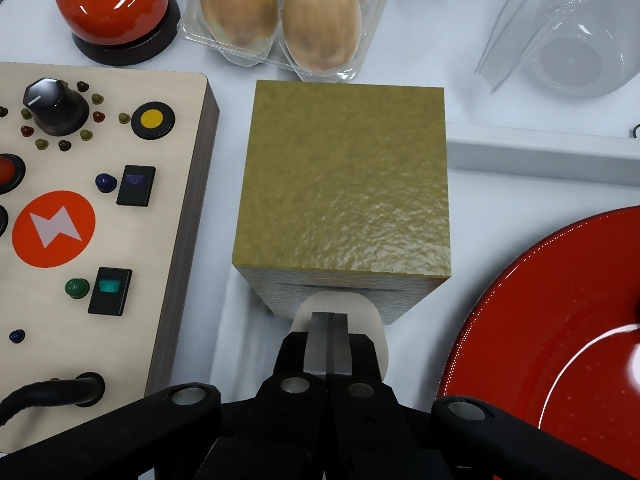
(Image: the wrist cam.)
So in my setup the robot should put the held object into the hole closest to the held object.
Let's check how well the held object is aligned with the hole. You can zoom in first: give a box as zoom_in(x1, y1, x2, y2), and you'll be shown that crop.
zoom_in(240, 160, 460, 380)
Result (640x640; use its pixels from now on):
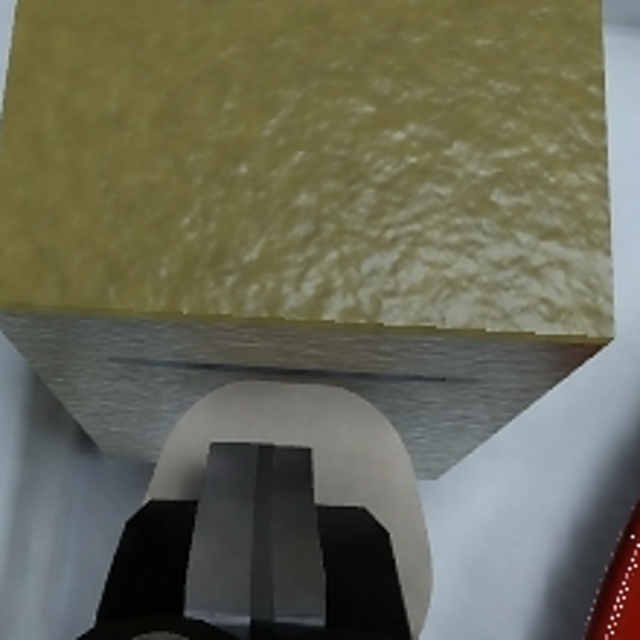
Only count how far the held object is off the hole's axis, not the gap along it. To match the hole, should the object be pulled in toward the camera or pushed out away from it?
Pulled in
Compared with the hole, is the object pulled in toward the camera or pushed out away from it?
Pushed out
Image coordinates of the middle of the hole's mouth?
(291, 372)
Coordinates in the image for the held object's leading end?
(291, 384)
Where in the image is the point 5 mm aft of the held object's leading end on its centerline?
(288, 429)
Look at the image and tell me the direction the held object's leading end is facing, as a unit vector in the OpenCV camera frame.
[0.07, -0.94, 0.32]
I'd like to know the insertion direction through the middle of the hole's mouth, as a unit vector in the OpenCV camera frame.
[0.06, -0.95, 0.32]
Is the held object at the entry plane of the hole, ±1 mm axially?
Yes
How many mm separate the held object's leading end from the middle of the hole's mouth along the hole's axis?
0 mm
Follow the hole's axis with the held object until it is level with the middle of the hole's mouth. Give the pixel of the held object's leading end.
(291, 383)
